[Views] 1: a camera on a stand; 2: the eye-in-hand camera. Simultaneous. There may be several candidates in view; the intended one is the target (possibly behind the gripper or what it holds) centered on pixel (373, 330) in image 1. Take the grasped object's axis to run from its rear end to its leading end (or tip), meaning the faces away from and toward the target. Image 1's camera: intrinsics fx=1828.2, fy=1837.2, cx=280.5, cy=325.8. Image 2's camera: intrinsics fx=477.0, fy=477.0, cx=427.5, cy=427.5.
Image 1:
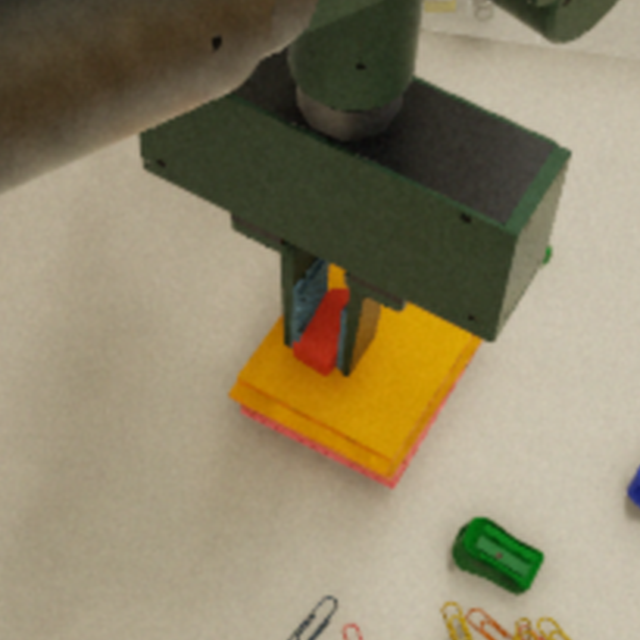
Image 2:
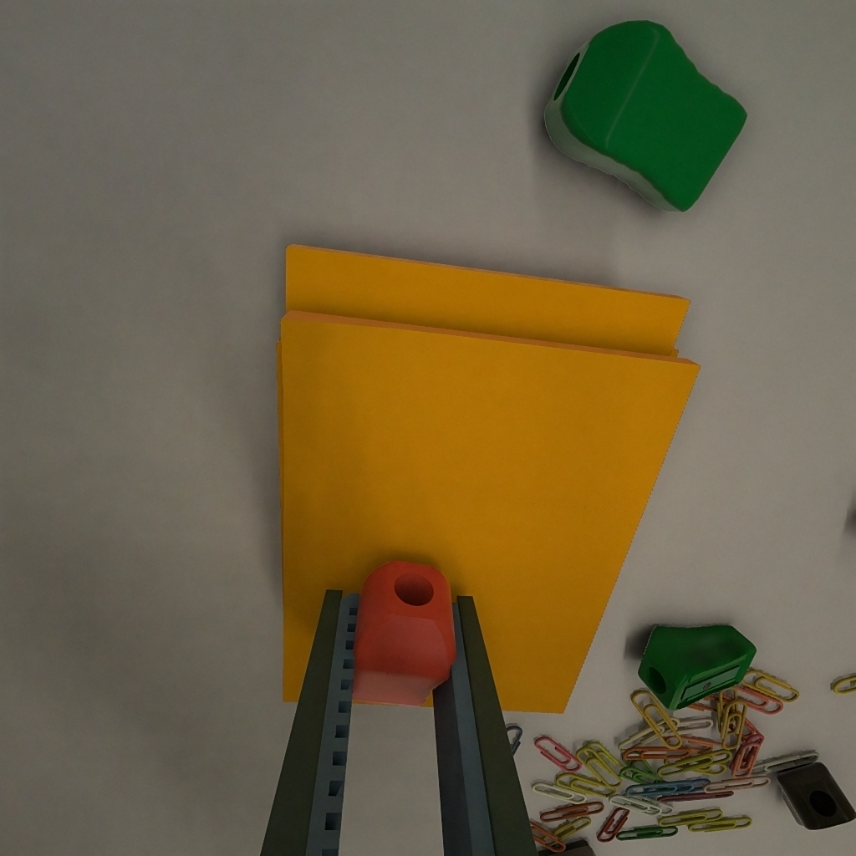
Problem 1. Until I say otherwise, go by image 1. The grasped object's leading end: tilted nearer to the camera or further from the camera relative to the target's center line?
further

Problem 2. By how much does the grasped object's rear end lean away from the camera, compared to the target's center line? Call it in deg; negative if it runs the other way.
-4

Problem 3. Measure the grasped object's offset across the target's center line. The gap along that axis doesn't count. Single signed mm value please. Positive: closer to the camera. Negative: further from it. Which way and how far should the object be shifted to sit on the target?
-7.4

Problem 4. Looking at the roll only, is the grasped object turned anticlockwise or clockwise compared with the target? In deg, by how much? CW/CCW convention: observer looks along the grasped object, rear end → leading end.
6 deg clockwise

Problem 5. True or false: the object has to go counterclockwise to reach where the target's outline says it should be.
True.

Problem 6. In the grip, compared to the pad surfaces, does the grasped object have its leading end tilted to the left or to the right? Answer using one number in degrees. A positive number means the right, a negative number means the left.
+1

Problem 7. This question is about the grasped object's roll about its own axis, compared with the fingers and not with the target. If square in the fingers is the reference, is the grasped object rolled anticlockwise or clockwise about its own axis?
clockwise

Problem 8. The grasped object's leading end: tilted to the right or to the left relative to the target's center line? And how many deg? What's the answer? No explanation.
2 deg right
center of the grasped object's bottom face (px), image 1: (333, 337)
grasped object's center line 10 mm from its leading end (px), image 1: (332, 326)
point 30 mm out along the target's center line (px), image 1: (376, 291)
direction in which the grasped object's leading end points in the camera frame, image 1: [0.04, 0.48, 0.88]
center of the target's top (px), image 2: (456, 561)
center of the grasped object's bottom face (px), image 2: (397, 617)
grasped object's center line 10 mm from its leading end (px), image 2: (396, 657)
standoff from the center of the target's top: 3.6 mm
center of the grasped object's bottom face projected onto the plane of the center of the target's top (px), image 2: (397, 604)
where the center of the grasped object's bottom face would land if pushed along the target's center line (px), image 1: (332, 342)
